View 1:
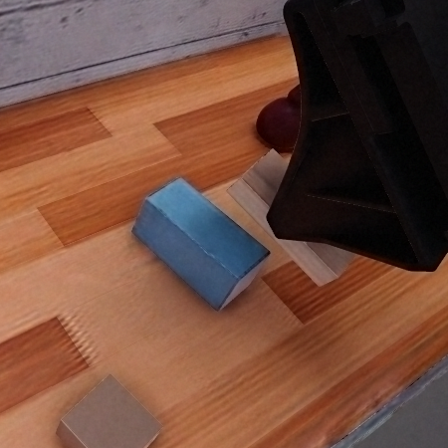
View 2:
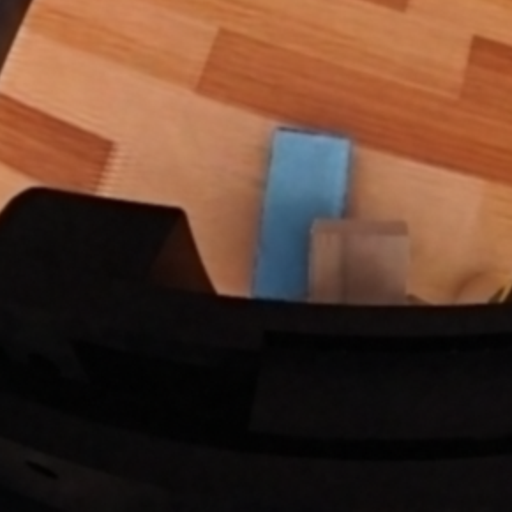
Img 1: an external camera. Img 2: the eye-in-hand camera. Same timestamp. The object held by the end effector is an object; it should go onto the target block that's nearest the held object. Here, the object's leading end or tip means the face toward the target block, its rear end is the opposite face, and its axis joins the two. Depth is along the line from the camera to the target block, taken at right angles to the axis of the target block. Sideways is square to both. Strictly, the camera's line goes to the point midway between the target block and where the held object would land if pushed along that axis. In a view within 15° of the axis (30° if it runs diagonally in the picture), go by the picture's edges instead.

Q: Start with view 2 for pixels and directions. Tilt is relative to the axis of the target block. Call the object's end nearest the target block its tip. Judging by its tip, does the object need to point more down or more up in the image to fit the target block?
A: down

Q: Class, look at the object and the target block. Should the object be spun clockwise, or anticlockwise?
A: clockwise

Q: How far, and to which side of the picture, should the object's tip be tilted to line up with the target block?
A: 8° to the left

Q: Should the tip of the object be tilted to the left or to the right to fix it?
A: The tip should be tilted to the left.

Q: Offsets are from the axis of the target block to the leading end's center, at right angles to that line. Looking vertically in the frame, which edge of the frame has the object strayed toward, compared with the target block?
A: The bottom edge

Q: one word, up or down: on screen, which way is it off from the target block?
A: down

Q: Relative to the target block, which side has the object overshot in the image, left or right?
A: Right
